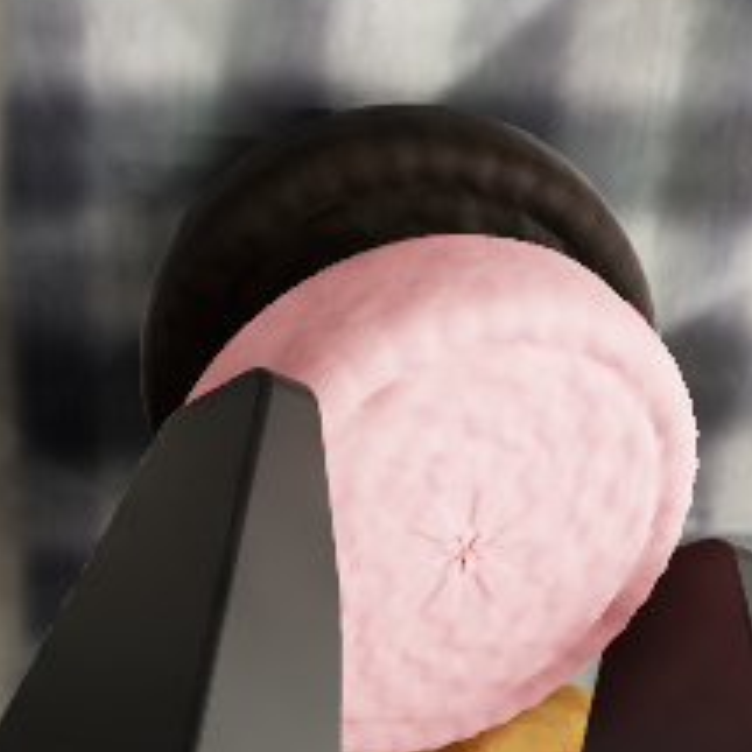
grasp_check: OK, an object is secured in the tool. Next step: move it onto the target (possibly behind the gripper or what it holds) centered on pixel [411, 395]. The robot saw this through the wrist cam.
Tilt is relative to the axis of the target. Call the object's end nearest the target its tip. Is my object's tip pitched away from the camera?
No.
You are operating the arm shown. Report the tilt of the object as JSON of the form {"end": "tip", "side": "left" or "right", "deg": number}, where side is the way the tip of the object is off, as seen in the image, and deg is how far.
{"end": "tip", "side": "left", "deg": 15}
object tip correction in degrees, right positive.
15
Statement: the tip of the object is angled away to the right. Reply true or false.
false
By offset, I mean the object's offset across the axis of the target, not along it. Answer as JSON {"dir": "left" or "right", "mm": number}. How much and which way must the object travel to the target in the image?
{"dir": "right", "mm": 2.2}
